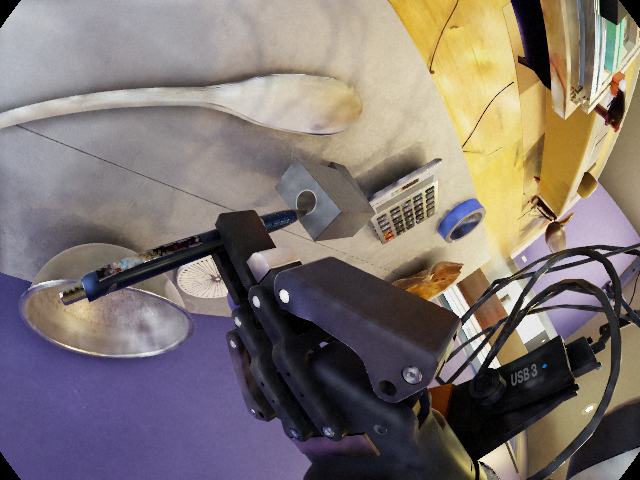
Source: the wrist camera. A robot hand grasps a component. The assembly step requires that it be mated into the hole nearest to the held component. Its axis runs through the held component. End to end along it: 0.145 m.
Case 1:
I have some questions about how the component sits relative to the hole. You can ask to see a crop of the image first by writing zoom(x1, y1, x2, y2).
zoom(250, 160, 350, 260)
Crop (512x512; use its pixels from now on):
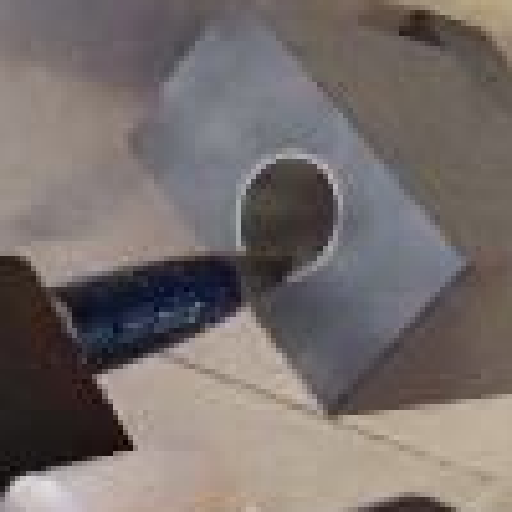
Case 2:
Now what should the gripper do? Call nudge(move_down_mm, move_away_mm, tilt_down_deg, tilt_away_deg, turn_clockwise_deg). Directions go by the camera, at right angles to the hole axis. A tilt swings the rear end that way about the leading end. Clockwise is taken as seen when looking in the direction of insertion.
nudge(-6.5, 6.3, -12, -1, 0)
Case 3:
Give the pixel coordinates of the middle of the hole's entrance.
(286, 216)
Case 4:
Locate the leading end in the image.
(285, 265)
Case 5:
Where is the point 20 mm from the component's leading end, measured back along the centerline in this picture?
(180, 297)
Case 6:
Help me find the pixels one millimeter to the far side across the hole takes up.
5.9
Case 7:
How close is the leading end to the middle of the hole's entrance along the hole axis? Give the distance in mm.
8 mm
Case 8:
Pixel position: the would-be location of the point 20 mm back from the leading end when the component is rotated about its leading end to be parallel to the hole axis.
(182, 262)
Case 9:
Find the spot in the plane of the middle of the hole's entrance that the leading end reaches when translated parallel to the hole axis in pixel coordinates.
(321, 266)
